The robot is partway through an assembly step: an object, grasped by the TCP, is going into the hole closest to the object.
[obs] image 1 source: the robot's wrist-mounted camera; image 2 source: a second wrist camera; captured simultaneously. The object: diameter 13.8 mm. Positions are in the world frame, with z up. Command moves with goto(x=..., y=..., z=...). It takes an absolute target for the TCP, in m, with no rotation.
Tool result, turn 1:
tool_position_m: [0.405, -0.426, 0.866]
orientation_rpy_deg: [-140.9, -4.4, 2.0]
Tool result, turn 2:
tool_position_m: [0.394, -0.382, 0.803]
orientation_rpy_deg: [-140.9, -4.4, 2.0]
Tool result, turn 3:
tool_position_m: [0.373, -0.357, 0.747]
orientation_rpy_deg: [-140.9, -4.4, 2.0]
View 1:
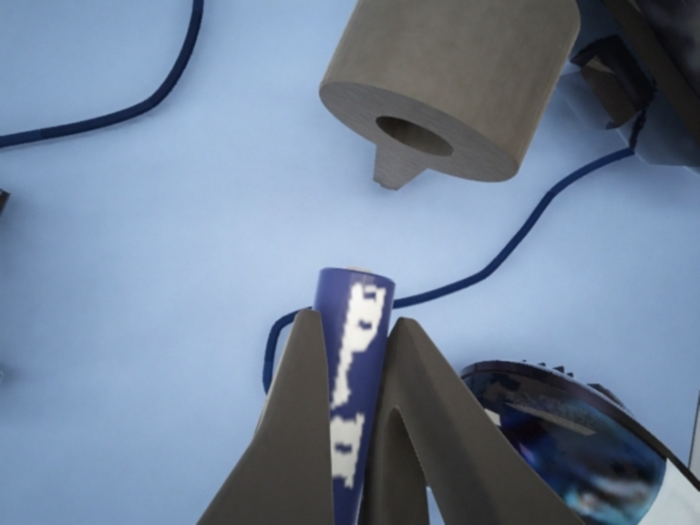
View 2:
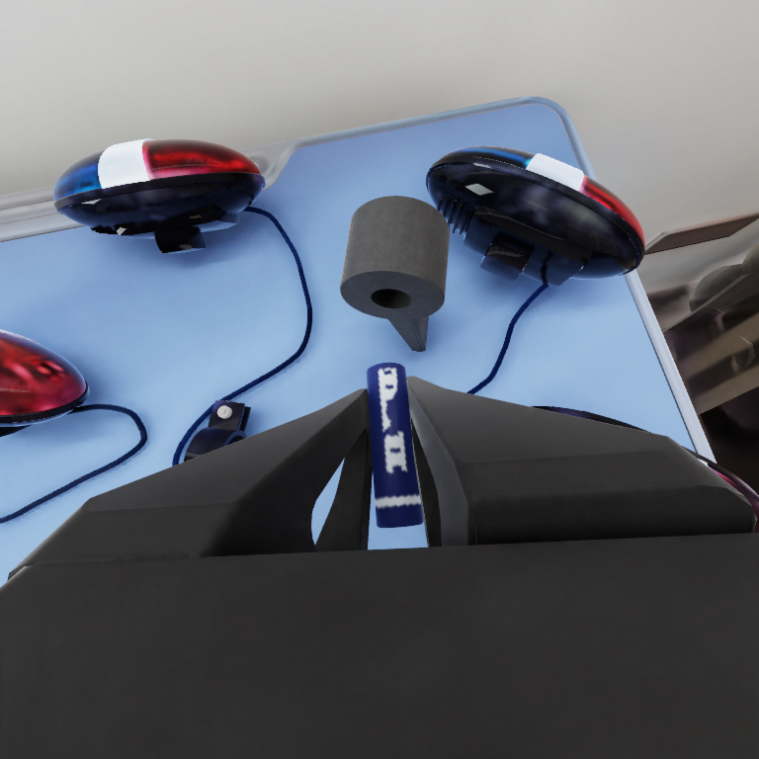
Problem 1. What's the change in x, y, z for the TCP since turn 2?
[-0.021, 0.025, -0.056]
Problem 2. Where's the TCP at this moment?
[0.373, -0.357, 0.747]
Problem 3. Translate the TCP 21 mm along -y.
goto(x=0.373, y=-0.378, z=0.747)
